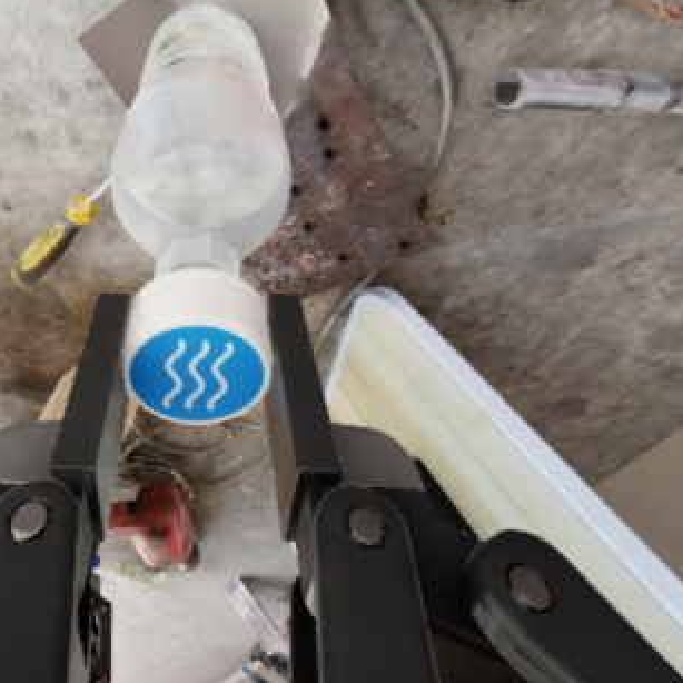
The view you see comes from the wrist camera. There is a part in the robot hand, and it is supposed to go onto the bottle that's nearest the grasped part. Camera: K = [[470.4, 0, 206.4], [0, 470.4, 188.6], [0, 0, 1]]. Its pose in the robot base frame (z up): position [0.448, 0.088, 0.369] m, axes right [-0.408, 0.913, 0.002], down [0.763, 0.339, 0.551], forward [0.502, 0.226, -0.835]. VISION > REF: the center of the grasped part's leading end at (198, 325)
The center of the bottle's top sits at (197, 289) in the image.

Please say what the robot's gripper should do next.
Swing the part's rear end 6.3° further from the camera, pivoting on its leading end. Move the part 17 mm further from the camera. Then guide it straight on.
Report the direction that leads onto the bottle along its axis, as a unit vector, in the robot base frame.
[0.00, 0.00, -1.00]
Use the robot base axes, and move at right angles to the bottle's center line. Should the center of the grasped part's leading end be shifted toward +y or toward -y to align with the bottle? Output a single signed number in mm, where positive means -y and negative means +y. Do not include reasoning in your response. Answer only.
-6
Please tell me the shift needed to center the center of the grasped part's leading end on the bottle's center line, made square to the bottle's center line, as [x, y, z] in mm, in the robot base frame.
[15.7, 6.3, 0.0]
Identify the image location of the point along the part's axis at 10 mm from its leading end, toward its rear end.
(197, 360)
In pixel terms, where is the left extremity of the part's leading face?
(126, 324)
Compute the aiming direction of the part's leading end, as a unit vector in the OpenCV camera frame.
[0.00, -0.46, 0.89]
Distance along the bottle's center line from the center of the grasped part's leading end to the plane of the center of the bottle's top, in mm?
28 mm
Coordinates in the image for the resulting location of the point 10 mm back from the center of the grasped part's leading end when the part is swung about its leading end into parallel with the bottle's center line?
(197, 364)
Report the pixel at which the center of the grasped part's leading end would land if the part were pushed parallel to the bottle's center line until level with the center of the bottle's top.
(199, 245)
